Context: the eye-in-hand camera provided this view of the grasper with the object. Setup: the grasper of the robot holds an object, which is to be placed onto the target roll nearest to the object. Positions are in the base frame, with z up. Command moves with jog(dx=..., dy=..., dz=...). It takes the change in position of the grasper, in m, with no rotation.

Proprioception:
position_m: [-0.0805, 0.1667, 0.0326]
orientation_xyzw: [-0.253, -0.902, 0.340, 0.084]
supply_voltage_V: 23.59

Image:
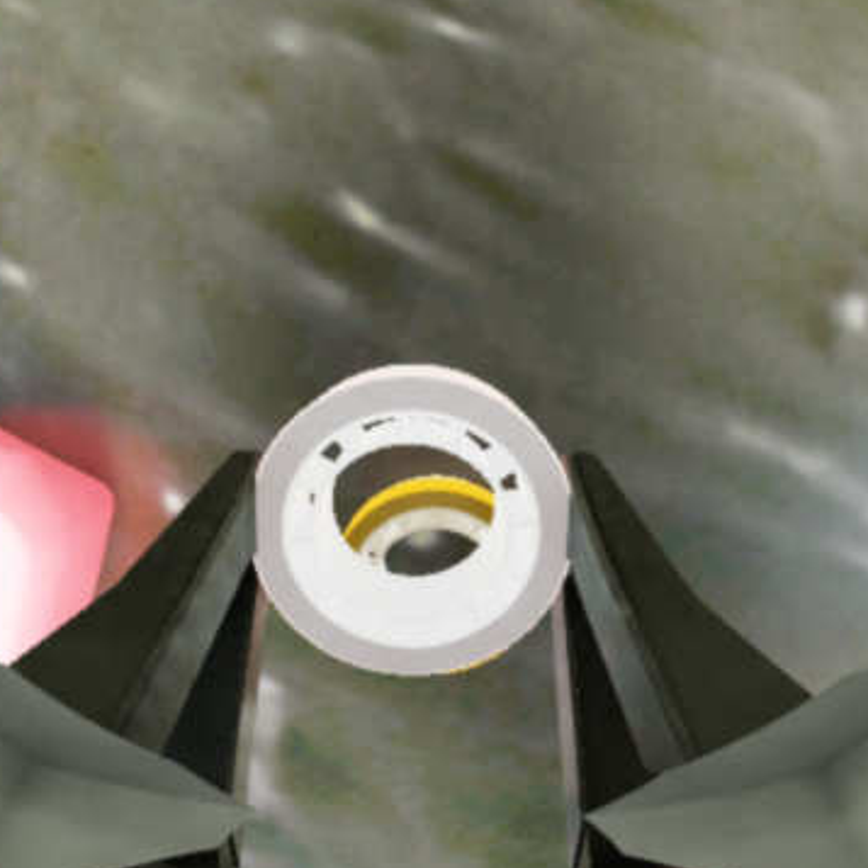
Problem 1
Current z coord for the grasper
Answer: 0.0326
